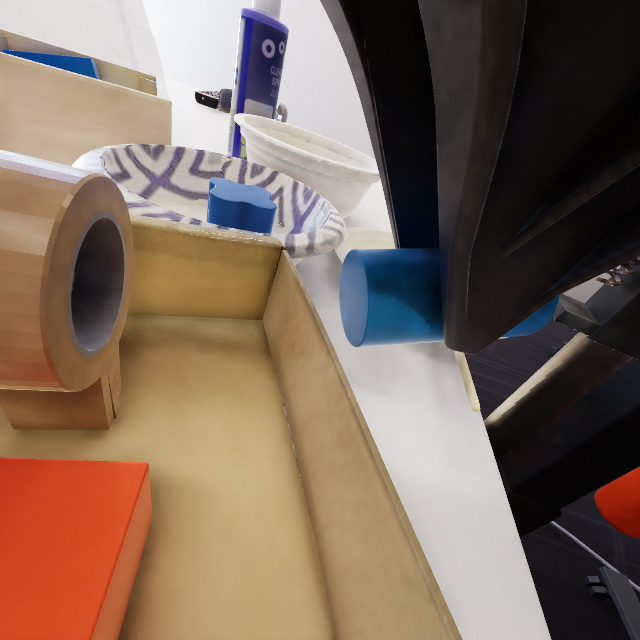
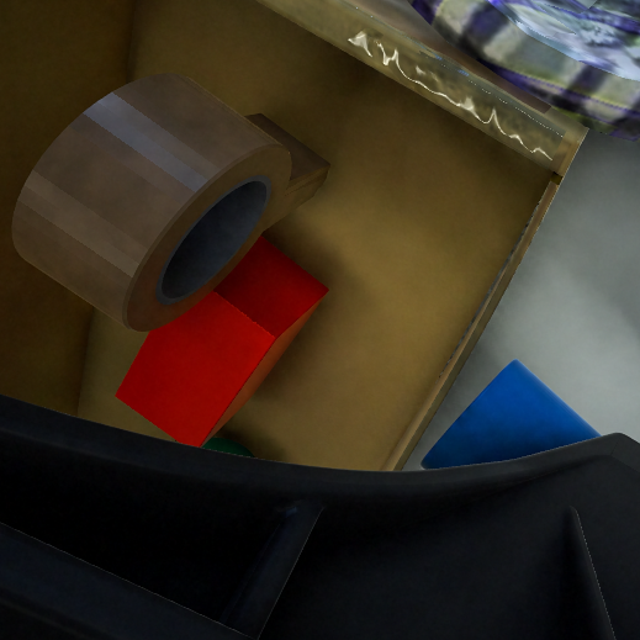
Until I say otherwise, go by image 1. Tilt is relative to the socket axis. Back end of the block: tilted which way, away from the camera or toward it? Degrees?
Toward the camera, 7°

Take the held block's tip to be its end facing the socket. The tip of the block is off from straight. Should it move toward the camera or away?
toward

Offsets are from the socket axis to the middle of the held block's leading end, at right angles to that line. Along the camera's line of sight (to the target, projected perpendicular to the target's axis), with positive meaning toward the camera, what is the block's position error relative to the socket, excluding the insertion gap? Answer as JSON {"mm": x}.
{"mm": -2}

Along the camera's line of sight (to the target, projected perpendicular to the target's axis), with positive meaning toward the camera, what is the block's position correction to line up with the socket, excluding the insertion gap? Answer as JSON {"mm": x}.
{"mm": 2}

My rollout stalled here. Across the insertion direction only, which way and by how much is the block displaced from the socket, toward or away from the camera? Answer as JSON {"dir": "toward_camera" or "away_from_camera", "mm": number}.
{"dir": "away_from_camera", "mm": 2}

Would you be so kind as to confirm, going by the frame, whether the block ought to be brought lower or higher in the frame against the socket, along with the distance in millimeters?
Lower, 6 mm

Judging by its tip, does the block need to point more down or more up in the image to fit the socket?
up

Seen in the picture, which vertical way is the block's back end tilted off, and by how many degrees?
Up, 11°
